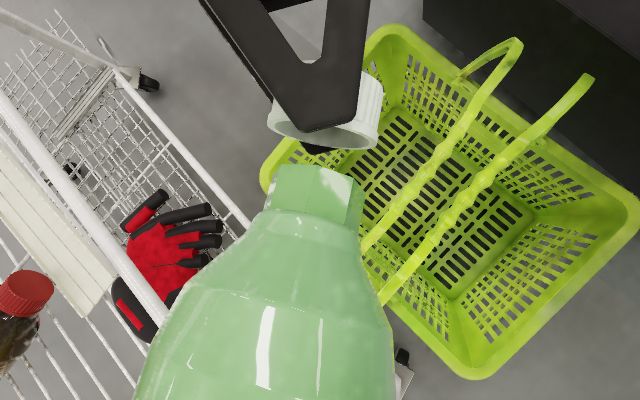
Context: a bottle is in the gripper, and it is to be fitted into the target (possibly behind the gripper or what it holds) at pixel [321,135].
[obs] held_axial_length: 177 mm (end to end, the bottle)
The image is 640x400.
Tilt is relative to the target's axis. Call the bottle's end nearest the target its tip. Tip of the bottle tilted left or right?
Right
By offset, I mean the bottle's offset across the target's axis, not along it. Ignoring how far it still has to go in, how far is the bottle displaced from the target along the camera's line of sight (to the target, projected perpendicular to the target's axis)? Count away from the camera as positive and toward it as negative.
-3.0 mm
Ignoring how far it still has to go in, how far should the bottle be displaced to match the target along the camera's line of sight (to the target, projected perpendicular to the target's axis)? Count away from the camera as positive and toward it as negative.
+3.0 mm
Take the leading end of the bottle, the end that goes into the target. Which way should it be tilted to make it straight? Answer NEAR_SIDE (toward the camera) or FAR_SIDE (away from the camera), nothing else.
NEAR_SIDE
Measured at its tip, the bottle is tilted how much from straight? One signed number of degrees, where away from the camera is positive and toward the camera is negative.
+16°
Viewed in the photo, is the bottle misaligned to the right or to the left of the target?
Right
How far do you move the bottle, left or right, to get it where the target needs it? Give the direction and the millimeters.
1.6 mm left
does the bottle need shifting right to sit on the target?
no
